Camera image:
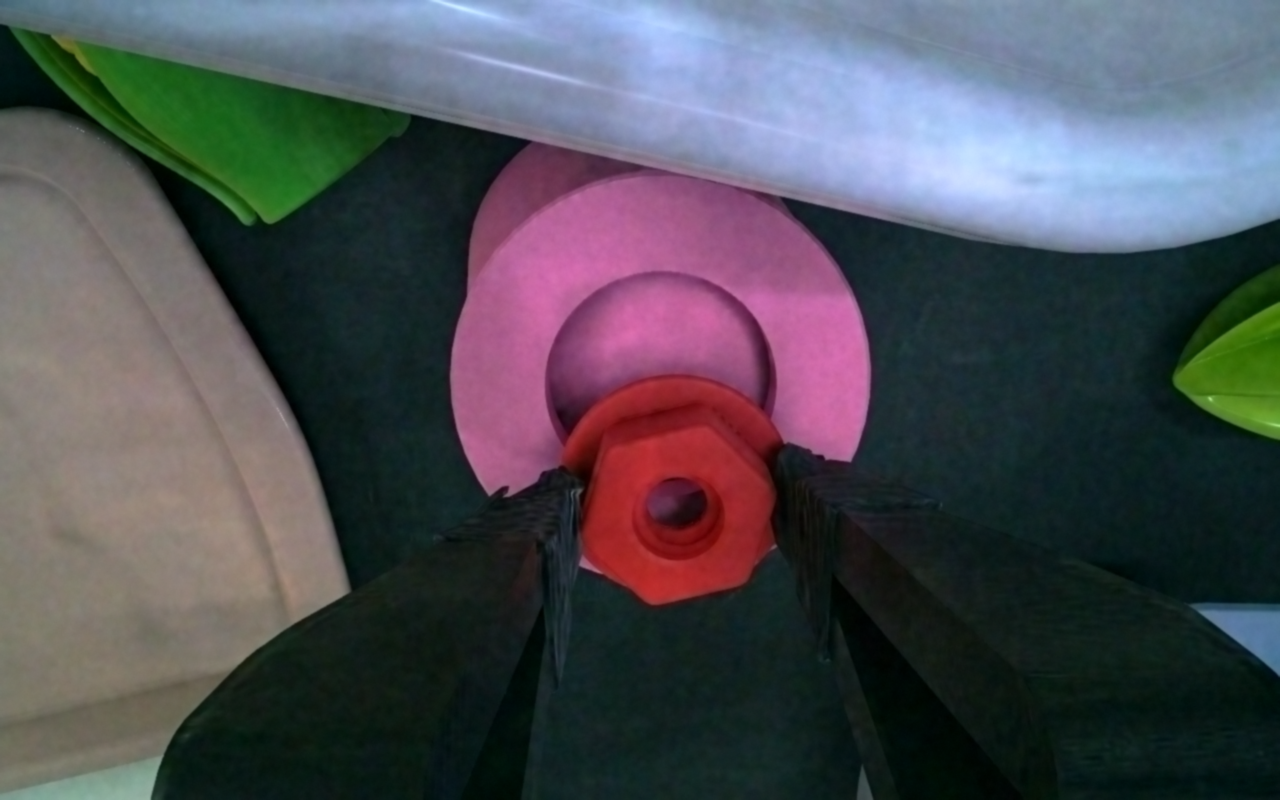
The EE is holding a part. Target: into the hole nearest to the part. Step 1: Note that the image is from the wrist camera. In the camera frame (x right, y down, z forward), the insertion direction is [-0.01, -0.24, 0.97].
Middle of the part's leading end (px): [674, 485]
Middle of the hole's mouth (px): [660, 387]
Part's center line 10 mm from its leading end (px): [677, 510]
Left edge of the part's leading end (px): [559, 498]
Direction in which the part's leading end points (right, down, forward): [-0.01, -0.26, 0.97]
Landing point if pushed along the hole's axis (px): [672, 469]
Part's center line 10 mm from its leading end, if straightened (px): [677, 508]
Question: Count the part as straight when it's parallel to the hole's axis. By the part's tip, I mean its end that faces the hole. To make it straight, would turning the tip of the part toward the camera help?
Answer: No
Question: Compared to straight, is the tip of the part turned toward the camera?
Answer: Yes
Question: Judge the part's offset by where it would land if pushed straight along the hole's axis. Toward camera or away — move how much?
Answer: 13.2 mm toward the camera.
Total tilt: 1.5 degrees
